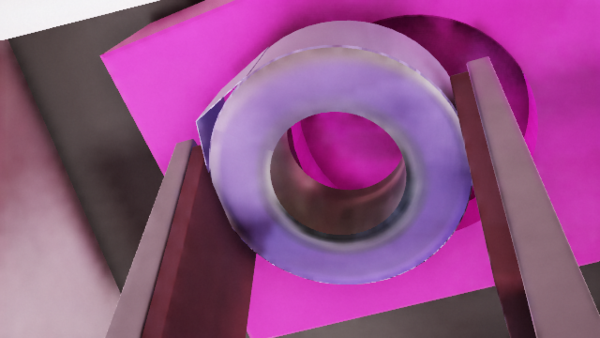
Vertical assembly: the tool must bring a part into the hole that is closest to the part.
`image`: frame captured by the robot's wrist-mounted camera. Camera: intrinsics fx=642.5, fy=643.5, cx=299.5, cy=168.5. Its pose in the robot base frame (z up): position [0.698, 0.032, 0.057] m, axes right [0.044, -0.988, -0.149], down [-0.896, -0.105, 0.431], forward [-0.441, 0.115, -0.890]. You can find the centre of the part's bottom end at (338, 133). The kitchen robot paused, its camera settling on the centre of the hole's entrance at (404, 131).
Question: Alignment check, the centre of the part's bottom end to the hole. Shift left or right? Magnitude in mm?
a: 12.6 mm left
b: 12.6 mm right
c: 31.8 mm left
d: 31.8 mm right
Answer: b

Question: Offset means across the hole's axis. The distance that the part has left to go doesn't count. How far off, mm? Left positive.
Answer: 12.6 mm

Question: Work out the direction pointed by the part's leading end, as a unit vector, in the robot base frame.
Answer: [0.00, 0.00, -1.00]

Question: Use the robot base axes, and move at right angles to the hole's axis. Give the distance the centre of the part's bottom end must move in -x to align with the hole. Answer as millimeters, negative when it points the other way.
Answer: 1.9

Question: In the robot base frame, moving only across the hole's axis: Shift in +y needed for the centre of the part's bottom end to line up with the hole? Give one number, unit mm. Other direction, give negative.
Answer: -12.6

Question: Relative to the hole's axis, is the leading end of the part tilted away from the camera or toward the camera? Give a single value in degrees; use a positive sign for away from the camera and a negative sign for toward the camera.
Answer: 0

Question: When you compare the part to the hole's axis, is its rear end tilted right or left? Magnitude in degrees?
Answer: 0 degrees

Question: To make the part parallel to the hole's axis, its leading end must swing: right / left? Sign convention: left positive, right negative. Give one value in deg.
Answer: 0

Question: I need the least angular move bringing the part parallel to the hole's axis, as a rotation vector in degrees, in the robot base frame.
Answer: [0, 0, 0]

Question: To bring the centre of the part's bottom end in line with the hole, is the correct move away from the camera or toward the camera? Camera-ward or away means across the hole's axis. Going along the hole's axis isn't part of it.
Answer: away

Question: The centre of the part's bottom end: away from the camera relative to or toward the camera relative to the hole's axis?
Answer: toward

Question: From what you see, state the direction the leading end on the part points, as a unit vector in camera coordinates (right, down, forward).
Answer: [0.15, -0.43, 0.89]

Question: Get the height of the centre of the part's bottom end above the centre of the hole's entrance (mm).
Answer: 8.7 mm

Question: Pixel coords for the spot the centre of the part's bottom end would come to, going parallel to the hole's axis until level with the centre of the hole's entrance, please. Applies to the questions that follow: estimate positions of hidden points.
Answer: (342, 117)

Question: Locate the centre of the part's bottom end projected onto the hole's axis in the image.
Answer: (403, 149)

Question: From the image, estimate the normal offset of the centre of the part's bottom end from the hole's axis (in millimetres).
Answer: 12.7 mm
